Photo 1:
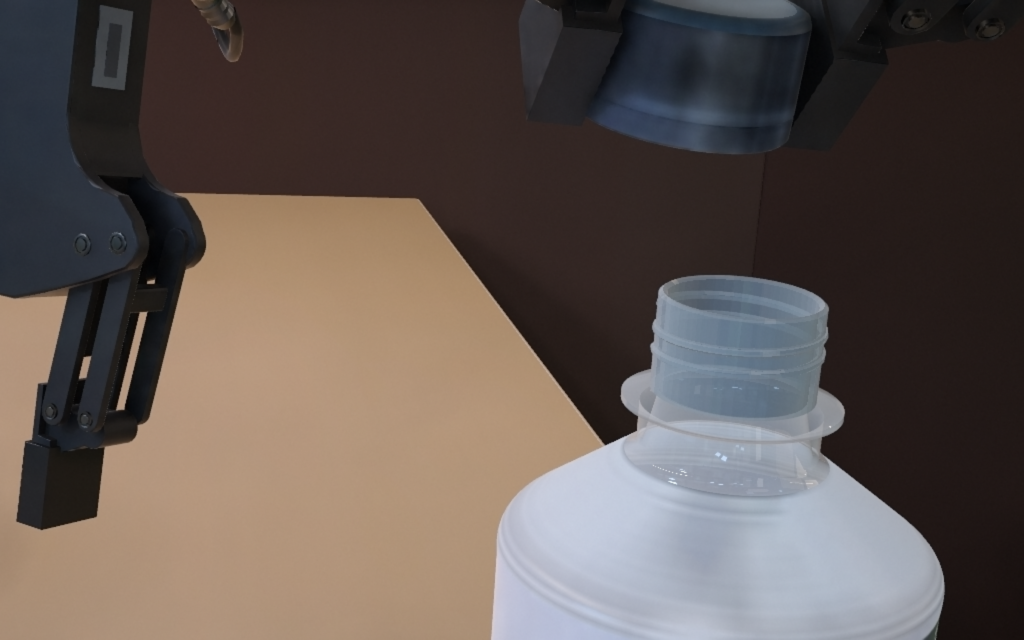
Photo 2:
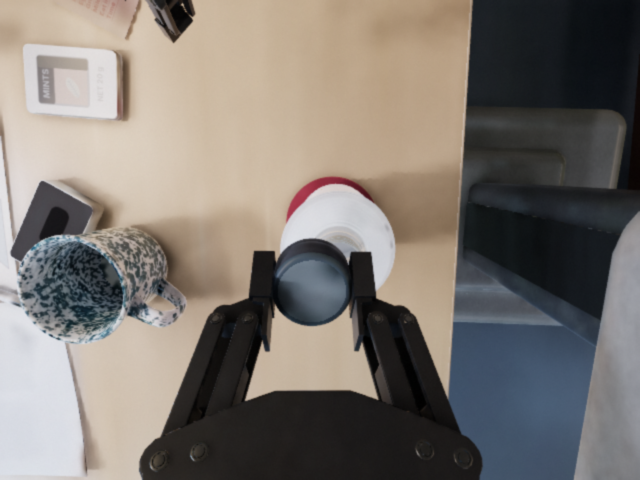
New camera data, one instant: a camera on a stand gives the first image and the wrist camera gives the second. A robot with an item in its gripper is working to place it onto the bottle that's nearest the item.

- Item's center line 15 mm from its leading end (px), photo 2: (312, 289)
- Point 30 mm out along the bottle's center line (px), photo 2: (339, 283)
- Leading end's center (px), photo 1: (679, 119)
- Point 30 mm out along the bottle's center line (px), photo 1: (766, 89)
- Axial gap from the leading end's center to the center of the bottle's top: 25 mm
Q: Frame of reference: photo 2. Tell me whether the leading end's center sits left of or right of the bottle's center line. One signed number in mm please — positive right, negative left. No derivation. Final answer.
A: -11
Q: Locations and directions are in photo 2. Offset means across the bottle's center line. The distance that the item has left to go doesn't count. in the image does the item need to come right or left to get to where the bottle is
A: right
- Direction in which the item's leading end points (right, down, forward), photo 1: [-0.15, 0.91, 0.40]
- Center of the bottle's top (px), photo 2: (338, 265)
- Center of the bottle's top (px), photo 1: (743, 296)
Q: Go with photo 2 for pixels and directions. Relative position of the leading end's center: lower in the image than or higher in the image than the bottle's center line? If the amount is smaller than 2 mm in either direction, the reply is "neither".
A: Higher
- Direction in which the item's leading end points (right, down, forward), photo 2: [-0.02, -0.31, 0.95]
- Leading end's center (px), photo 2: (312, 273)
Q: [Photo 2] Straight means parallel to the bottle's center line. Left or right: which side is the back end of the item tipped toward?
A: Right
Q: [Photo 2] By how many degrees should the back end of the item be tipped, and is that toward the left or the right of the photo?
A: 3°, toward the left.
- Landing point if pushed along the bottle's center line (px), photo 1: (663, 290)
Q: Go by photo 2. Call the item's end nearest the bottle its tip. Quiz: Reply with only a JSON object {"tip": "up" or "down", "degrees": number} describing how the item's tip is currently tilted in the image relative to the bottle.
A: {"tip": "up", "degrees": 8}
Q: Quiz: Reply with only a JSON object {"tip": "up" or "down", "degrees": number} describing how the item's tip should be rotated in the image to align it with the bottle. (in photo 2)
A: {"tip": "down", "degrees": 8}
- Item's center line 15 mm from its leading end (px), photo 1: (700, 13)
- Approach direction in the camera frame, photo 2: [0.04, -0.18, 0.98]
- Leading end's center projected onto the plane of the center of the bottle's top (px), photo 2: (314, 259)
